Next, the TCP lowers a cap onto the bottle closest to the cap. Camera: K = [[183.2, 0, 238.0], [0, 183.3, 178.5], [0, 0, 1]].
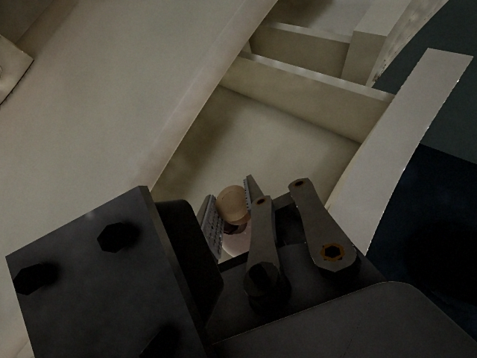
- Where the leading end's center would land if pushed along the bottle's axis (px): [241, 208]
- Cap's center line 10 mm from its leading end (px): [234, 204]
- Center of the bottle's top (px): [227, 220]
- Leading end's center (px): [238, 207]
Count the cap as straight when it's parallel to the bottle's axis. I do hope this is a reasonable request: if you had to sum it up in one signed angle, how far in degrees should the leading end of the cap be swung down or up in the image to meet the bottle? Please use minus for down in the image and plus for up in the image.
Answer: +7°
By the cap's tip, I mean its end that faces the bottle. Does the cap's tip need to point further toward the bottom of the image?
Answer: No
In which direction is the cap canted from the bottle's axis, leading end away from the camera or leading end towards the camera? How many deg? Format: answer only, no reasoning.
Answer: Towards, 5°
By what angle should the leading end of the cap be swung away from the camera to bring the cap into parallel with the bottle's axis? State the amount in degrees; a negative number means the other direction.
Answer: 5
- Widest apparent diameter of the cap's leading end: 35 px
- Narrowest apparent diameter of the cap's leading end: 32 px
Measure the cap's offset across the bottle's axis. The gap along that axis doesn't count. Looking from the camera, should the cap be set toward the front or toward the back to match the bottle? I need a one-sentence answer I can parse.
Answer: It should be set toward the back.
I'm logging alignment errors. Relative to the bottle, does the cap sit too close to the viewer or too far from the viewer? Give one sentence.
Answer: It sits too close to the viewer.
